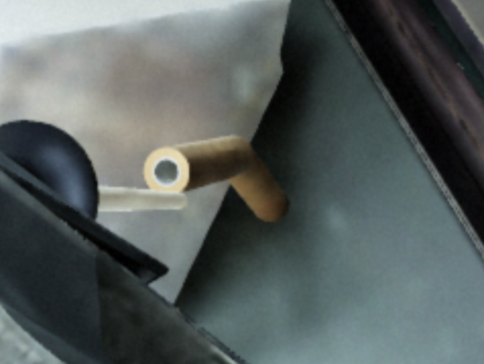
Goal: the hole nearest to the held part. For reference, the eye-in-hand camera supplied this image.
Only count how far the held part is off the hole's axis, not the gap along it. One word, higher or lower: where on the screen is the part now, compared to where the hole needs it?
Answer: lower
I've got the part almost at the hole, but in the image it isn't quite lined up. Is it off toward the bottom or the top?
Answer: bottom
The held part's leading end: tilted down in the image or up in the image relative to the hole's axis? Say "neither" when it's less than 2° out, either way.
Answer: Down
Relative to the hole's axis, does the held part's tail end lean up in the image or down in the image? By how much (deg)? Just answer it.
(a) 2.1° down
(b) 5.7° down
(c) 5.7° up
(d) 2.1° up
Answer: c
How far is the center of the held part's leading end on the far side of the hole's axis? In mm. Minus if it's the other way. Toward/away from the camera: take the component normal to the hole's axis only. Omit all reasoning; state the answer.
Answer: -2.4
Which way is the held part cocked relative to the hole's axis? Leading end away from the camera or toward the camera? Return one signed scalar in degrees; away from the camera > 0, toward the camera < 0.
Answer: 2.4
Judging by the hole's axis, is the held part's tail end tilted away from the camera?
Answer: No
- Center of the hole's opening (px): (166, 171)
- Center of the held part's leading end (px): (180, 200)
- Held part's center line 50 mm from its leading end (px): (96, 198)
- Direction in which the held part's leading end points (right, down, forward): [0.38, -0.01, 0.93]
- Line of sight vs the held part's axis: 17.6°
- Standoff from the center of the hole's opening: 2.6 mm
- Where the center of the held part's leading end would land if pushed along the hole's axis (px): (184, 199)
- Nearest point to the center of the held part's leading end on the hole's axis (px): (162, 172)
